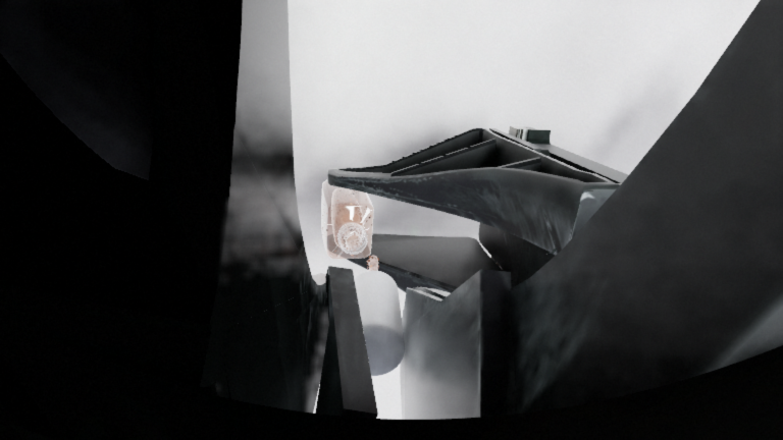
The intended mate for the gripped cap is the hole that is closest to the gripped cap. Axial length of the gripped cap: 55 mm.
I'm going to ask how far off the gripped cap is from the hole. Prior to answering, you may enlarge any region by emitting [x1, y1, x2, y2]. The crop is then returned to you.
[320, 220, 440, 340]
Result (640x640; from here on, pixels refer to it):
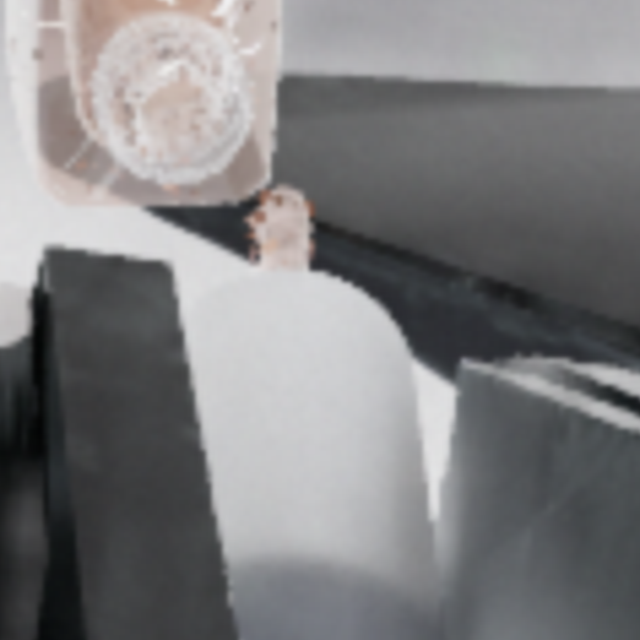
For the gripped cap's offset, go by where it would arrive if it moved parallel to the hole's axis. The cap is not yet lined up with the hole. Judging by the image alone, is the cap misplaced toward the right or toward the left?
Toward the right
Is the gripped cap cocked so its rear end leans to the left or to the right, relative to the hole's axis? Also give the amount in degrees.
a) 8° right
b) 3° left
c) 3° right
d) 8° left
d
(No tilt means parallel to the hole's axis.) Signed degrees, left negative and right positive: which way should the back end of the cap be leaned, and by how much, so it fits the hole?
+8°
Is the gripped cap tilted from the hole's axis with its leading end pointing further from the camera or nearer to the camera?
further
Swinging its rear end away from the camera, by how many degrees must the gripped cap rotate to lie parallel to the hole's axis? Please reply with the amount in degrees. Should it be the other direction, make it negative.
4
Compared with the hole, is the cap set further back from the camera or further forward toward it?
Further forward
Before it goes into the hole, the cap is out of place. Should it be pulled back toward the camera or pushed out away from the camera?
Pushed out
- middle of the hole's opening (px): (180, 122)
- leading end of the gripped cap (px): (281, 210)
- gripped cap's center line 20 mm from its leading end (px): (282, 350)
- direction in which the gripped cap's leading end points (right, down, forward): [-0.04, -0.32, 0.95]
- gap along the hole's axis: 21.3 mm
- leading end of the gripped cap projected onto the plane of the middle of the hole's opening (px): (234, 88)
